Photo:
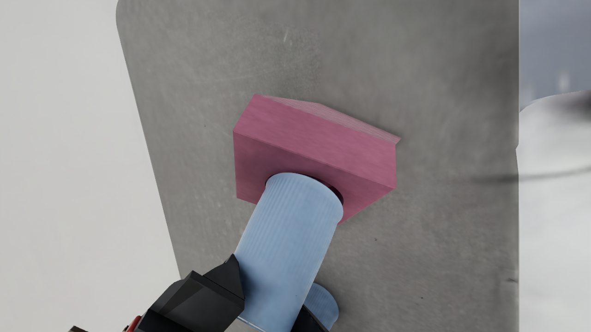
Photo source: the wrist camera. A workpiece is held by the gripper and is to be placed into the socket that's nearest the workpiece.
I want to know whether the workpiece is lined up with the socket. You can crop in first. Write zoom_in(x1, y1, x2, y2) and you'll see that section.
zoom_in(100, 42, 390, 332)
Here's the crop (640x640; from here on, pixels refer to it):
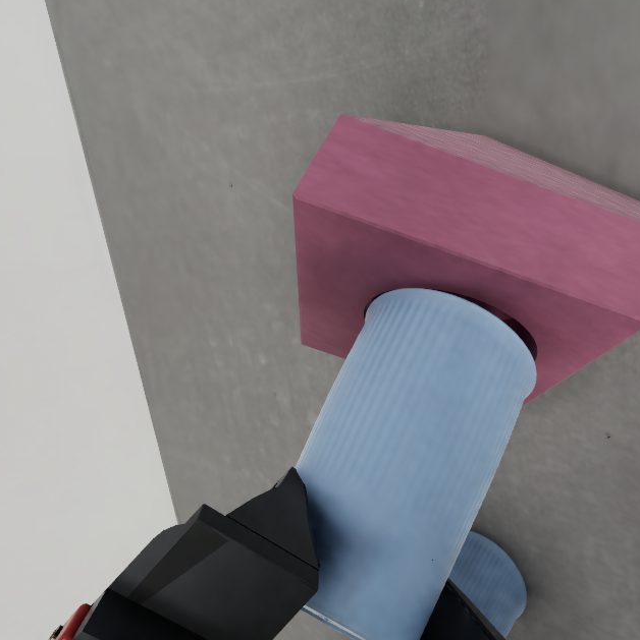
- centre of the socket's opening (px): [447, 338]
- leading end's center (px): [446, 351]
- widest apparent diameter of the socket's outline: 179 px
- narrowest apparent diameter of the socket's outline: 79 px
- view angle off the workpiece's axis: 58 deg
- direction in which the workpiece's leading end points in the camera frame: [0.37, -0.67, 0.64]
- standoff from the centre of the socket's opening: 9.3 mm
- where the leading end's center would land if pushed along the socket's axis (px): [451, 334]

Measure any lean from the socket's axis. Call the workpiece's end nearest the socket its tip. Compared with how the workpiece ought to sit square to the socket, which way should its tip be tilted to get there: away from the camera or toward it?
Toward it

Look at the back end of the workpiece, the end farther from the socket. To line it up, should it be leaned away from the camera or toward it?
Away

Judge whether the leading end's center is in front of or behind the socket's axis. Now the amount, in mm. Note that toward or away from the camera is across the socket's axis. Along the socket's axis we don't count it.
5.3 mm in front

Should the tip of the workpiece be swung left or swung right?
It should be swung left.

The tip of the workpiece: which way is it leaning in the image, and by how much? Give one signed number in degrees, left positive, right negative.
-8°

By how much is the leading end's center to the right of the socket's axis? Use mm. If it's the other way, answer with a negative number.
1.2

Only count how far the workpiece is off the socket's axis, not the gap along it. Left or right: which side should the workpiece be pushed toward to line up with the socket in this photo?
left
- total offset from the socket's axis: 5.5 mm
